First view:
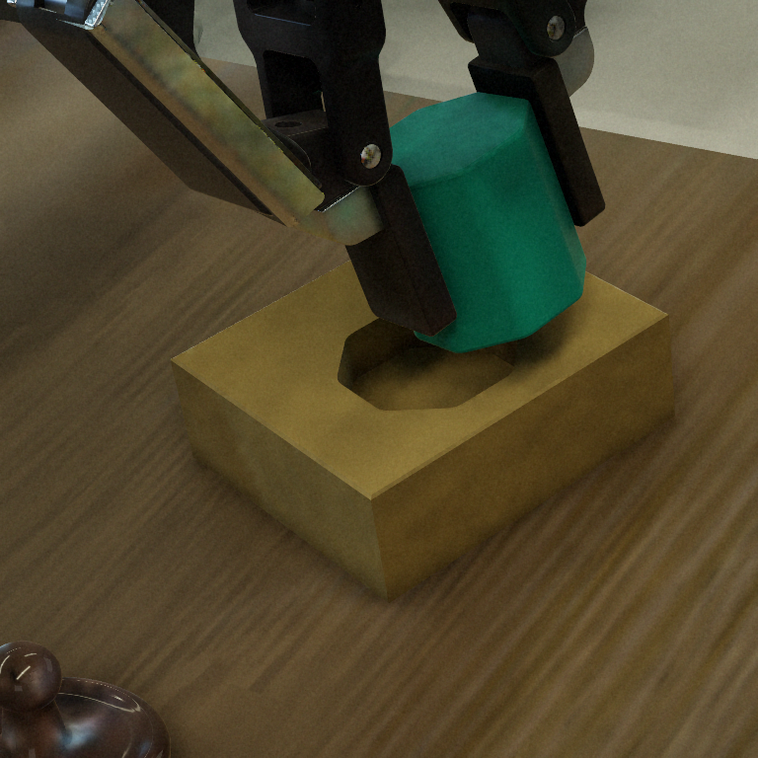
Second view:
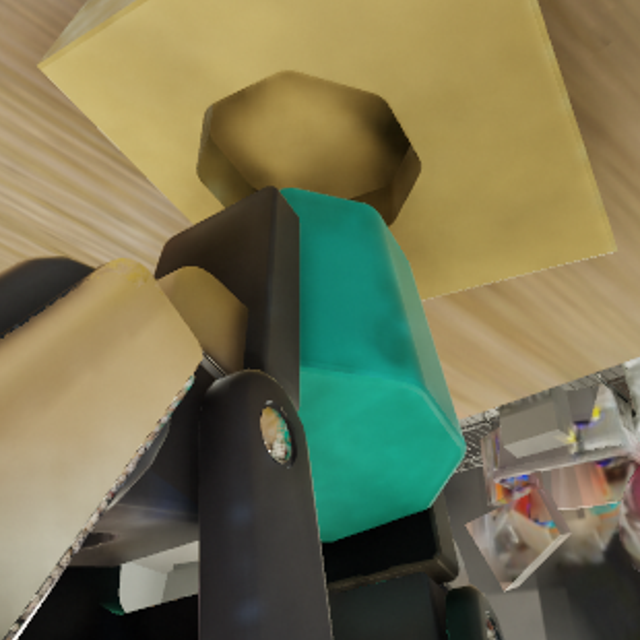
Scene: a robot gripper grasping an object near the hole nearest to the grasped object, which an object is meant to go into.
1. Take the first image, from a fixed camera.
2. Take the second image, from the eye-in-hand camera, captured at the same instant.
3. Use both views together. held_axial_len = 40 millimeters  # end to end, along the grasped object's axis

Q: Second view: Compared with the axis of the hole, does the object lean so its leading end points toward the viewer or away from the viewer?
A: away

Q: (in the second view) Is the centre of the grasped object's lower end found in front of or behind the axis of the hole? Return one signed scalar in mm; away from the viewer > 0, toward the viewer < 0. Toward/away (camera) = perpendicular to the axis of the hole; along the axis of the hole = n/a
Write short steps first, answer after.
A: The second view: leading end at [303, 275], hole at [305, 171]
The first view: leading end at [501, 299], hole at [428, 354]
Let g be the gap along the axis, d the offset away from the second view's camera, and s the offset to the right in the second view
s ≈ 2.1 mm
In the second view it looks 19.5 mm out along the axis: 0.66 g + 0.75 d - 0.01 s = 19.5
In the first view it looks 17.2 mm across the axis (right is positive): 1.0 d + 0.01 s = 17.2
Solving: g = 10.1 mm, d = 17.2 mm
=> 17.2
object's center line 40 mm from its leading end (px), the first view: [440, 137]
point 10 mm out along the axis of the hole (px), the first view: [422, 316]
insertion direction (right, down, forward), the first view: [0.13, 0.80, 0.59]
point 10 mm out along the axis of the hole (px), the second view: [300, 210]
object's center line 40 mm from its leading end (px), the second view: [313, 470]
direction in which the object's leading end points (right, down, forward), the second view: [-0.01, -0.57, 0.82]
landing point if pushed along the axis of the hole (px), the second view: [308, 236]
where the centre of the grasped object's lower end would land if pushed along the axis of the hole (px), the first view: [506, 337]

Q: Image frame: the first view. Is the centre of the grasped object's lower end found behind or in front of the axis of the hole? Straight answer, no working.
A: behind

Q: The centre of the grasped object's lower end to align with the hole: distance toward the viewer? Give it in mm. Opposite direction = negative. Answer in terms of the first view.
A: 2.3
